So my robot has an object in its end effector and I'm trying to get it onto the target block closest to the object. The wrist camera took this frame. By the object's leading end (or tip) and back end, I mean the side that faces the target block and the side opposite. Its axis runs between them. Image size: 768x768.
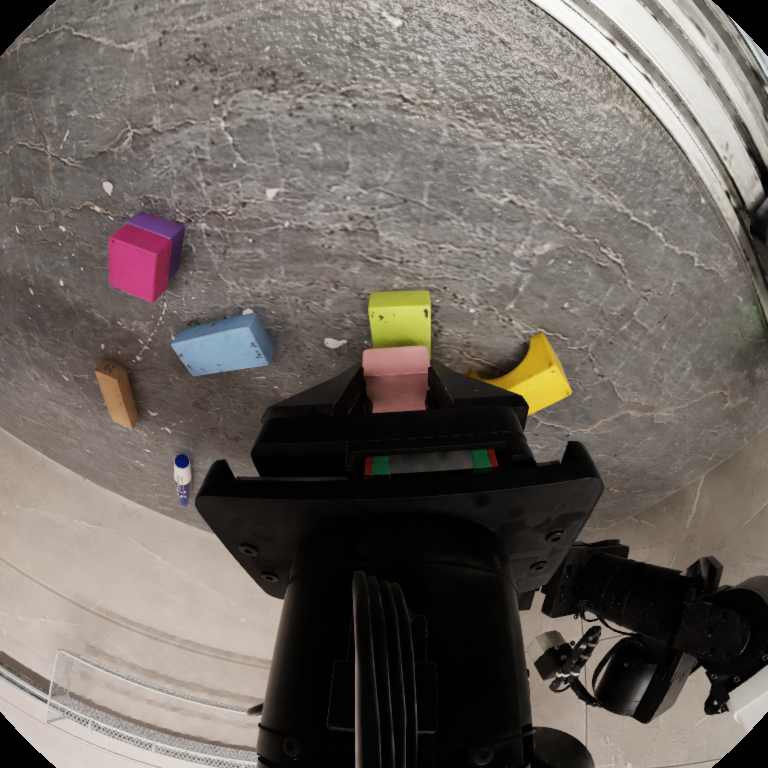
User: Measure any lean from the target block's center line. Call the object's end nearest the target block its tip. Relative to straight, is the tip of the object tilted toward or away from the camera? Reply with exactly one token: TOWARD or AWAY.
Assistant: TOWARD

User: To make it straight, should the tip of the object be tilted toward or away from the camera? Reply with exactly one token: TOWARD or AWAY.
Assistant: AWAY

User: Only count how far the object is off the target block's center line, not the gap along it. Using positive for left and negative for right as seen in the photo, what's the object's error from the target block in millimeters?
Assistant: +1.4 mm

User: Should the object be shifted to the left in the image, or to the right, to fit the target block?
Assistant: It should be shifted to the right.

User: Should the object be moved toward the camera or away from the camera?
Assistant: toward the camera

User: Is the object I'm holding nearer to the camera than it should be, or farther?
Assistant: It's farther than it should be.

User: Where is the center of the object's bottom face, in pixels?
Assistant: (398, 381)

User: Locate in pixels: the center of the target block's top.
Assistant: (402, 355)

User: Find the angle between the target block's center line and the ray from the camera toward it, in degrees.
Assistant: 42

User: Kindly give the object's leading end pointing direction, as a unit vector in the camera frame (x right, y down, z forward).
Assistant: [-0.02, -0.86, 0.52]

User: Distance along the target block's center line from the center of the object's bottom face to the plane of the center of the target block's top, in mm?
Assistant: 10.6 mm

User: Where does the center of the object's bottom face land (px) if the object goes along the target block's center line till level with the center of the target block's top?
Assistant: (399, 367)

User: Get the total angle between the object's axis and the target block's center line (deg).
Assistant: 13
